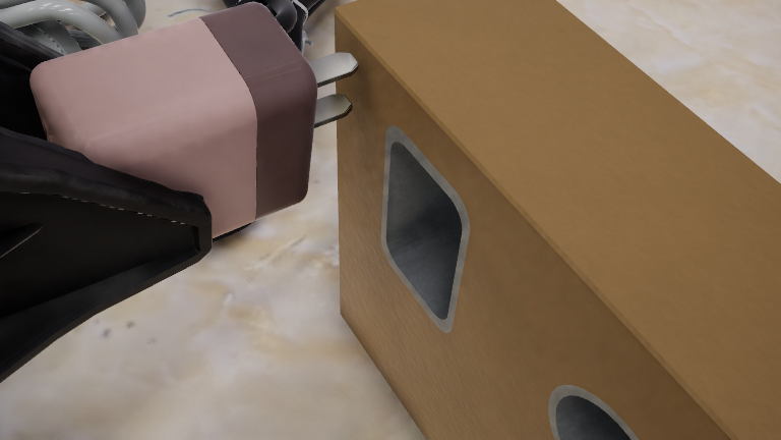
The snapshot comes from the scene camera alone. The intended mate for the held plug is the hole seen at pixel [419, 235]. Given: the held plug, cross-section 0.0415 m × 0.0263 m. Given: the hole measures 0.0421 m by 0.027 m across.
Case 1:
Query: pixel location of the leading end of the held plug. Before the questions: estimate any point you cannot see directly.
(351, 81)
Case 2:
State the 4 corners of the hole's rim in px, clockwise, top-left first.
(391, 131), (465, 215), (445, 328), (385, 250)
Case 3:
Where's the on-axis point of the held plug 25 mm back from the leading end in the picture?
(247, 118)
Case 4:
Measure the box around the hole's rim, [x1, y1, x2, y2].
[385, 131, 465, 328]
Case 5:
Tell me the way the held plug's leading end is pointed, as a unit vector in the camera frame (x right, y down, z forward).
[0.83, -0.37, 0.41]
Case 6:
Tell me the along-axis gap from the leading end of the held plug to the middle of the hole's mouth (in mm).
2
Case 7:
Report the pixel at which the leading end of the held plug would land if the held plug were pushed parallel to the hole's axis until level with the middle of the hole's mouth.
(359, 78)
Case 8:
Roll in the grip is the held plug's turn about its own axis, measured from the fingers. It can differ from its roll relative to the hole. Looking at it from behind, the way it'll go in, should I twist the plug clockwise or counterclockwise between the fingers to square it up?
counterclockwise
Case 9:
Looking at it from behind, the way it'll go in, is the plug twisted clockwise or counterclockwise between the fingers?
clockwise
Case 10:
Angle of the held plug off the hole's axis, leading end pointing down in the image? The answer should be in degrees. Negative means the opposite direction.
+1
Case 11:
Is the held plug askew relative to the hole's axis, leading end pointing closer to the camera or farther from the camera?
Farther
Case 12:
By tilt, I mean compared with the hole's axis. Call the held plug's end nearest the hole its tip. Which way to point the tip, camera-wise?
Toward the camera.
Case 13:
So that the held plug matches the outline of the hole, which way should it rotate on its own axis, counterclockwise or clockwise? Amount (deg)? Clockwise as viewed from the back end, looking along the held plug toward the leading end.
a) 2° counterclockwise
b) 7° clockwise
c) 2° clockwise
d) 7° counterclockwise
d
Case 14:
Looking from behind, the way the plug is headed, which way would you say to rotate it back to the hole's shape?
Counterclockwise.
